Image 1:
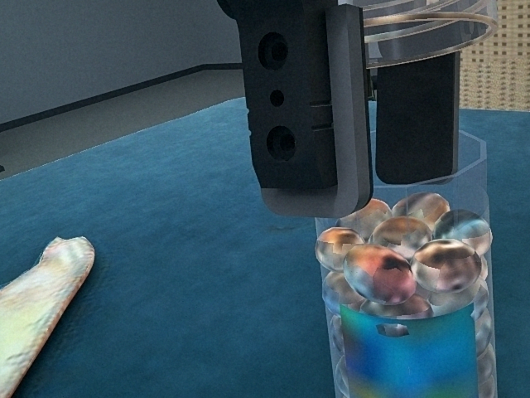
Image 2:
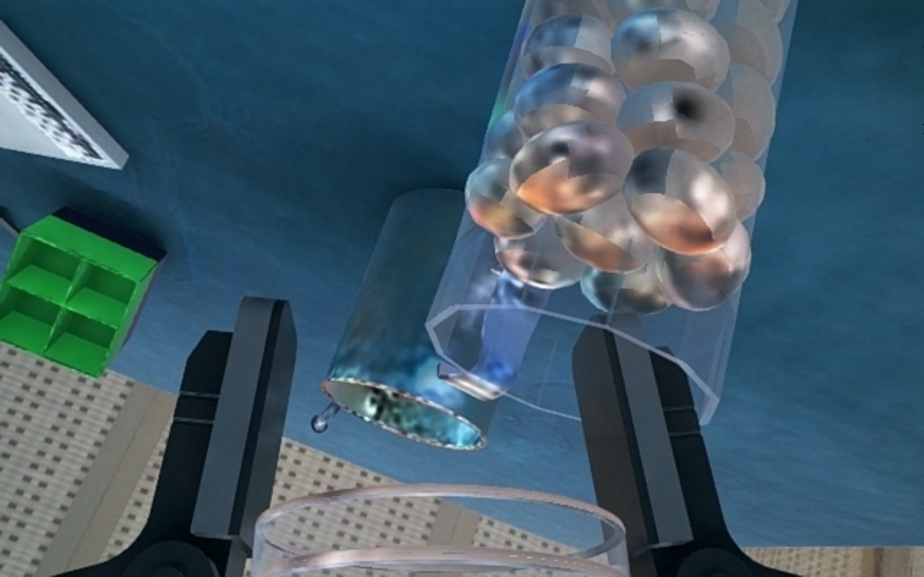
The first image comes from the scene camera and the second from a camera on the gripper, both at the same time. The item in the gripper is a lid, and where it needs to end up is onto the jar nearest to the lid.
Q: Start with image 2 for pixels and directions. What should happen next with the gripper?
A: Swing the lid's rear end 17° left and 6° away from the camera, pivoting on its leading end. Move the lid 12 mm right. Then guide it straight on.
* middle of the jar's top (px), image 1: (393, 153)
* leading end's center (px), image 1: (371, 51)
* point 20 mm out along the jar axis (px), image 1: (388, 82)
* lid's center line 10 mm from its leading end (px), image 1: (368, 8)
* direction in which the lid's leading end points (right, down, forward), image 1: [0.09, 0.99, 0.09]
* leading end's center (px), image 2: (440, 532)
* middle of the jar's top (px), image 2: (566, 374)
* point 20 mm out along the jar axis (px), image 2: (532, 492)
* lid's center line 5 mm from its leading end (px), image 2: (440, 566)
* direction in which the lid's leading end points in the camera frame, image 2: [0.01, -0.87, 0.49]
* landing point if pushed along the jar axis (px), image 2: (498, 353)
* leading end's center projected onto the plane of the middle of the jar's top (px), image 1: (381, 168)
